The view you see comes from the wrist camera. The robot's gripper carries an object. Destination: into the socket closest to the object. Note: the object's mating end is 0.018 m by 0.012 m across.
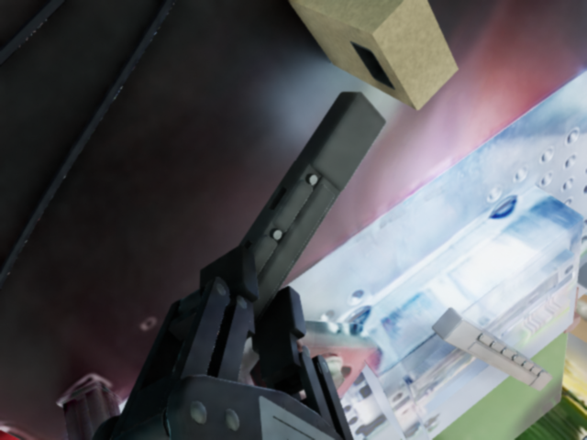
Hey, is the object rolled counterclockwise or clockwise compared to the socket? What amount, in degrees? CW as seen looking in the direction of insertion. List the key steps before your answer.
Across its leading end, its midline runs from (350, 89) to (377, 121)
Matched to the socket, that would run from (353, 90) to (375, 120)
So it's rolled about 10° counterclockwise
Answer: 10 degrees counterclockwise
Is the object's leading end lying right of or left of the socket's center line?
Right
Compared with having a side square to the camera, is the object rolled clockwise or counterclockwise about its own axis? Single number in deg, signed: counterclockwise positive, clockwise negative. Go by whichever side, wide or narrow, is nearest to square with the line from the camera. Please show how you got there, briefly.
Across its leading end, its midline runs from (350, 89) to (377, 121)
Square to the camera, that would run from (344, 92) to (384, 119)
So it's rolled about 34° clockwise
Answer: -34
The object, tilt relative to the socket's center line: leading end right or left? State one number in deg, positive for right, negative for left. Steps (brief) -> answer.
Leading end at (364, 105)
50 mm back along its center line: (293, 216)
If it were straight, that would be at (272, 201)
The difference has a component of 23.4 px right
At about 2.69 px/mm, that's 23.4 / 2.69 = 8.7 mm
Its back end leans asin(8.7 / 50) = 10° that way, so its leading end points left
Answer: -10
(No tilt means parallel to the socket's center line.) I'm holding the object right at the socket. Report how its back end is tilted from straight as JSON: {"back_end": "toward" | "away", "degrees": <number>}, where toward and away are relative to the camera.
{"back_end": "toward", "degrees": 13}
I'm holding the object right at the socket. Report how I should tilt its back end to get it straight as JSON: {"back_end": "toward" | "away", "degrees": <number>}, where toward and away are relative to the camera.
{"back_end": "away", "degrees": 13}
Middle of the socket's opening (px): (372, 65)
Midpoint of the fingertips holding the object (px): (251, 282)
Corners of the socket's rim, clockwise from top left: (351, 42), (371, 52), (393, 88), (373, 77)
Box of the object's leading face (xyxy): [340, 89, 388, 121]
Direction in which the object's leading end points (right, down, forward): [0.54, -0.83, 0.14]
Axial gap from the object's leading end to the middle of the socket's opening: 11.4 mm
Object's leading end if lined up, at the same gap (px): (350, 88)
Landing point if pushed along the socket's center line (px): (386, 83)
